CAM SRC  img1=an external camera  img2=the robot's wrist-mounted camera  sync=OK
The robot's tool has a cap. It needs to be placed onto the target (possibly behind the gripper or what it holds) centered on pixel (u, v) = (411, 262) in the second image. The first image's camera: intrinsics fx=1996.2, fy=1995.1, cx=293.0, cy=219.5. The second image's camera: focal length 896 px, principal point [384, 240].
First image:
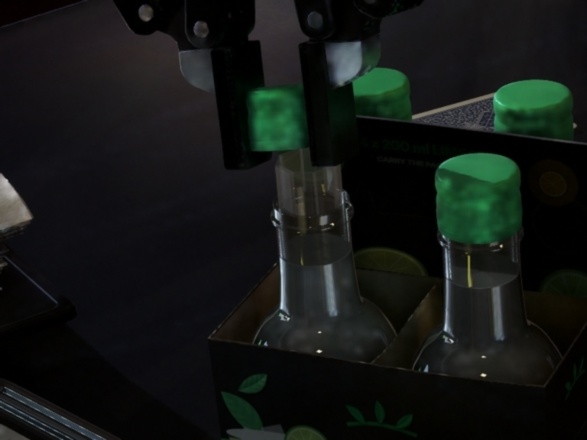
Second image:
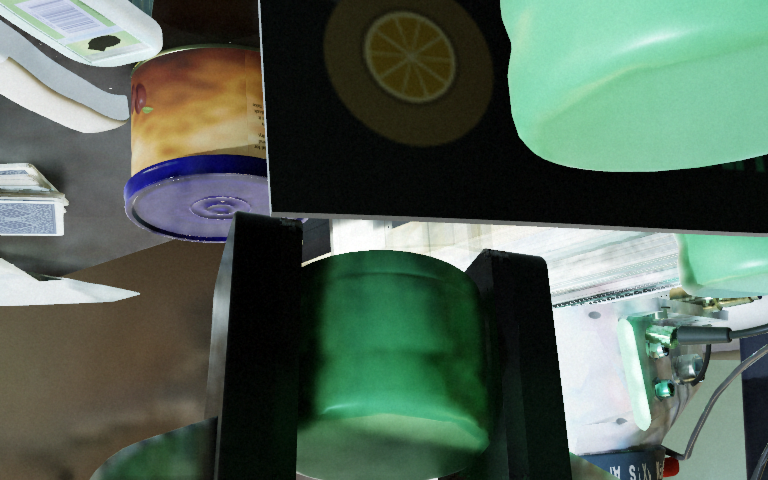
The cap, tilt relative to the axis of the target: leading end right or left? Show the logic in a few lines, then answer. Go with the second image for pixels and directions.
Leading end at [376, 304]
10 mm back along its center line: [378, 380]
If it were straight, that would be at [382, 387]
The difference has a component of 3.0 px left
At about 8.57 px/mm, that's 3.0 / 8.57 = 0.4 mm
Its back end leans asin(0.4 / 10) = 2° that way, so its leading end points right
=> Right

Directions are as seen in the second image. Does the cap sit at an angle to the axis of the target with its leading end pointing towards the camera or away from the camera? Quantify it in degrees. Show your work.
If it were straight, the cap would be seen about 81° from end-on
It's seen about 61° from end-on
Its back end leans 81 - 61 = 20° towards the camera, so its leading end points away from the camera
=> Away, 20°
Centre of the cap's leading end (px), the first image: [291, 146]
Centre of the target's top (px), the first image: [307, 160]
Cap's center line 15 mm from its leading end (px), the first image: [286, 97]
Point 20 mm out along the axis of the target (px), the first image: [302, 100]
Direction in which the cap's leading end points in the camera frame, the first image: [0.09, 0.99, 0.11]
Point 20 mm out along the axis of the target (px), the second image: [424, 429]
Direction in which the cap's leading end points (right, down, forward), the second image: [-0.02, -0.84, 0.55]
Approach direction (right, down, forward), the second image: [-0.07, -0.97, 0.23]
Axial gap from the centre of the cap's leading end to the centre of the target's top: 4.8 mm
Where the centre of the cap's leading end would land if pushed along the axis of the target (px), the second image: [374, 265]
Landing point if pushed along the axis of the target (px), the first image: [292, 160]

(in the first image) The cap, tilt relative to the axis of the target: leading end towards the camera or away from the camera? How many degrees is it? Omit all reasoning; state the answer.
Towards, 20°

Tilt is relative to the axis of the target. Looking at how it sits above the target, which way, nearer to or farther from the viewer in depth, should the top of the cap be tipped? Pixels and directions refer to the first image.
Toward the viewer

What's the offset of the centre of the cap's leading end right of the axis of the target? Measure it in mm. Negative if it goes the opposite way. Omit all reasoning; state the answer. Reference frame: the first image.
-4.5

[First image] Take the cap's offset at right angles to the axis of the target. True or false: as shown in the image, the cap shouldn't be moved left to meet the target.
True
